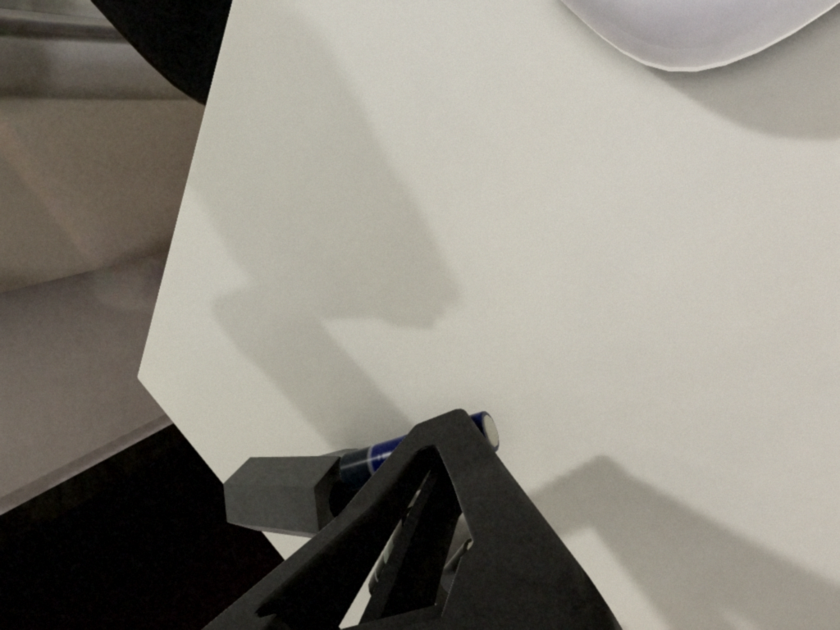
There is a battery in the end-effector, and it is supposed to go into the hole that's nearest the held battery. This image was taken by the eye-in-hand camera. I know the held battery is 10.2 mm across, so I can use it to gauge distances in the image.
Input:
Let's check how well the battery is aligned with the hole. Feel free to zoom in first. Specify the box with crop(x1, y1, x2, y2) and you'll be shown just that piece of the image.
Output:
crop(250, 370, 430, 550)
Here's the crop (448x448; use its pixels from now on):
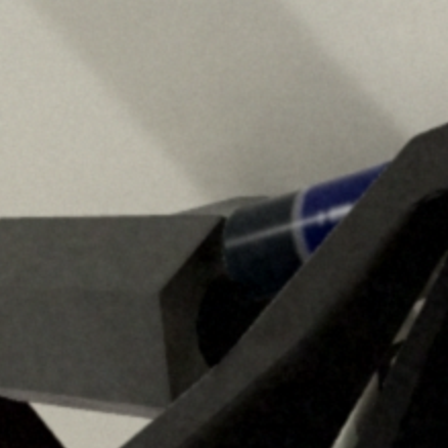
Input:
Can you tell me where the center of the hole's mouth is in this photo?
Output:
[236, 322]
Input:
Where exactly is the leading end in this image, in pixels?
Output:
[242, 254]
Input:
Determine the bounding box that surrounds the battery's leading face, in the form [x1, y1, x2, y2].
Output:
[213, 209, 271, 302]
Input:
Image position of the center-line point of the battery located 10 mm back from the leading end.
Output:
[315, 233]
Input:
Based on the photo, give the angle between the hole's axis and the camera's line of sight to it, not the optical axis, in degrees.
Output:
42
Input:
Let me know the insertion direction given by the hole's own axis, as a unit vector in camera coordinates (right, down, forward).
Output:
[-0.77, 0.18, 0.62]
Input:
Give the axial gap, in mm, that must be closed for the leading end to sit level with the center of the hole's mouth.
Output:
3 mm
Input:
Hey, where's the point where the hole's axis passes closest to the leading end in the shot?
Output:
[255, 323]
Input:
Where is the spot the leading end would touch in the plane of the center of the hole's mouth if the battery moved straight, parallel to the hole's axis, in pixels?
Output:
[223, 254]
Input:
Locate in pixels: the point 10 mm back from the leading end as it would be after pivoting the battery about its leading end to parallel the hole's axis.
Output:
[306, 255]
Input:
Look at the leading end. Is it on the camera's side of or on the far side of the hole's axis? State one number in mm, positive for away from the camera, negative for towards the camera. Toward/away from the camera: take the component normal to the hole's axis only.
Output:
-3
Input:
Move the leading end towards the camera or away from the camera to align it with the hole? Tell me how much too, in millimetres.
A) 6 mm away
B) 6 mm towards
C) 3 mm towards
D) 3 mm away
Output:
D
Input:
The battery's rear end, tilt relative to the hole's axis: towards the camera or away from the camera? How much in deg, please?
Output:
10° away
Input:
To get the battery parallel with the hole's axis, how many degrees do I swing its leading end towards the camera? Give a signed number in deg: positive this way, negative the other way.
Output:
-10
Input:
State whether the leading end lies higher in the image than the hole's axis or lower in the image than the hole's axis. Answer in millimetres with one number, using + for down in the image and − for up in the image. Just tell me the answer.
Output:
-7
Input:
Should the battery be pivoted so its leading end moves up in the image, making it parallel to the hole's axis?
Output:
yes
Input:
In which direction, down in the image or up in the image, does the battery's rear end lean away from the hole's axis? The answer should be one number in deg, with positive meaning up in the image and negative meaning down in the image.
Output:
14
